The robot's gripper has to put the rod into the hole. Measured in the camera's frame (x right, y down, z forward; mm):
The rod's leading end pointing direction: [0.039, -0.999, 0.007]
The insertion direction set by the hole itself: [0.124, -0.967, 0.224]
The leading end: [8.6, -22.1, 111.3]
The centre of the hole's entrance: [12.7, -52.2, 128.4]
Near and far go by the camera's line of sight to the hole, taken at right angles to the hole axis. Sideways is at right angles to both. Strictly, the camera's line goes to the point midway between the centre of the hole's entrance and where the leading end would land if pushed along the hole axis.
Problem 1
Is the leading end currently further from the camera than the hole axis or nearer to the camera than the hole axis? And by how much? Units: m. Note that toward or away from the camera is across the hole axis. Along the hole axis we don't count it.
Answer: 0.0098 m nearer

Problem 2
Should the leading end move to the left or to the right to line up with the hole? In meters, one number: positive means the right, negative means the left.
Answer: -0.0003

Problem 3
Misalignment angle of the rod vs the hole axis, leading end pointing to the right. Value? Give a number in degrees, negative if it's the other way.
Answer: -4

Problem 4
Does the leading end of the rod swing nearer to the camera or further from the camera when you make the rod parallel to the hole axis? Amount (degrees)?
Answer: 13° further
